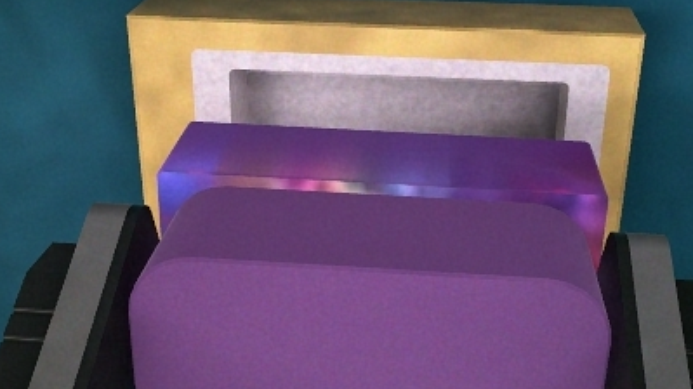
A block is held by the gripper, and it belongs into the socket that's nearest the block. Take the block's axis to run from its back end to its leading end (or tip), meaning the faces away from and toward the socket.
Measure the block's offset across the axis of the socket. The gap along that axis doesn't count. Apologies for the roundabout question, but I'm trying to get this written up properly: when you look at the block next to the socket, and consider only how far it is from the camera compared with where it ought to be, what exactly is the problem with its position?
It's too close to the camera
